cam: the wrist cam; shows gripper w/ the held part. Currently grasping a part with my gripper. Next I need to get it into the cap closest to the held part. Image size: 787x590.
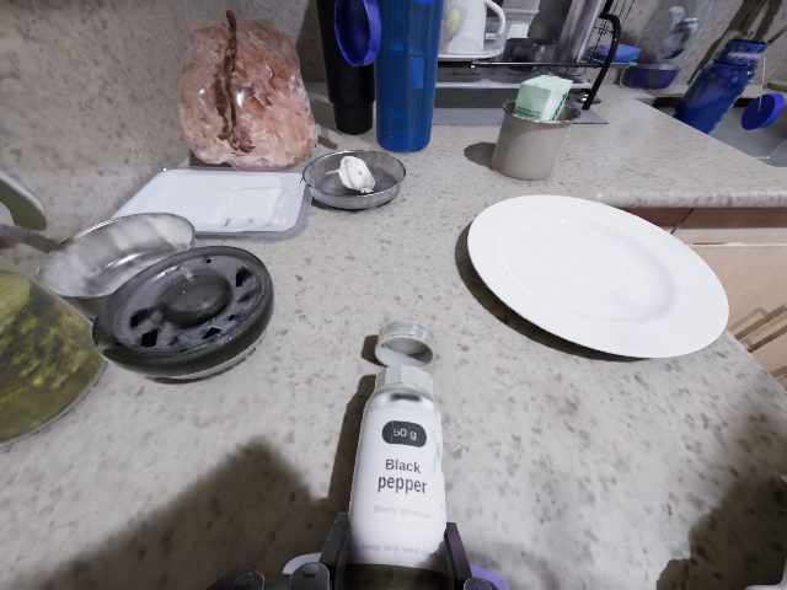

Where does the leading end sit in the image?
(403, 382)

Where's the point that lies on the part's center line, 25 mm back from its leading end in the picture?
(401, 420)

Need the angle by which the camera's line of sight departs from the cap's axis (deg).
56

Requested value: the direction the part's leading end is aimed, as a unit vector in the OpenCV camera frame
[0.07, -0.65, 0.76]

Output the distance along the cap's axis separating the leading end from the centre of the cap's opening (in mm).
20.8

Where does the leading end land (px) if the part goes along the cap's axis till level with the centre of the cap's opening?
(405, 354)

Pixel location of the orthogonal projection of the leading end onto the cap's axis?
(403, 381)

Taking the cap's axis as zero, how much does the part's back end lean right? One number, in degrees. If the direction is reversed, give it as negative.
1

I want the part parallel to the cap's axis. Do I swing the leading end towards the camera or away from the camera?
towards

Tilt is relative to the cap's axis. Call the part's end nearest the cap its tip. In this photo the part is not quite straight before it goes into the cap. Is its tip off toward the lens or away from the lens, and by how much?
Away from the lens, 4°

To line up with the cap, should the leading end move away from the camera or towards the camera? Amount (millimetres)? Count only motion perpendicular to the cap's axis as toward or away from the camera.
0.2 mm towards
